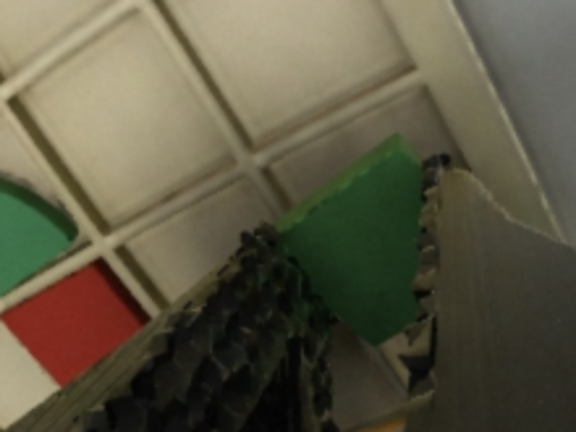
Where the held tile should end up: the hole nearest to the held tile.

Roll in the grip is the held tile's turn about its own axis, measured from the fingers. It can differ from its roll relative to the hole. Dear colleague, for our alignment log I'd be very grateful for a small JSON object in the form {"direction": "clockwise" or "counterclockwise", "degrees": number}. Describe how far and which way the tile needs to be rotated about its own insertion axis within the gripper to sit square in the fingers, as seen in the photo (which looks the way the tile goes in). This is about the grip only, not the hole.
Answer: {"direction": "clockwise", "degrees": 18}

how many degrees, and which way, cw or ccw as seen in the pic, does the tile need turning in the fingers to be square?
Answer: 18° cw

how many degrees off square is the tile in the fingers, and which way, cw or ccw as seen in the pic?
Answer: 18° ccw

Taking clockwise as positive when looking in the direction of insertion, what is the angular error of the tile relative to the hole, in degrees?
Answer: -12°

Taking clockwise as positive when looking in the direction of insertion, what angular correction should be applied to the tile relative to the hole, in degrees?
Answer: 12°

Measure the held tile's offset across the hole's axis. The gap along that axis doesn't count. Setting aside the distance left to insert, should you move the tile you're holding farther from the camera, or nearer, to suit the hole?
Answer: Nearer

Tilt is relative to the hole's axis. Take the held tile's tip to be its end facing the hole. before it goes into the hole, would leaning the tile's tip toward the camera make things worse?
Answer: yes

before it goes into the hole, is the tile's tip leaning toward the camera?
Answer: yes
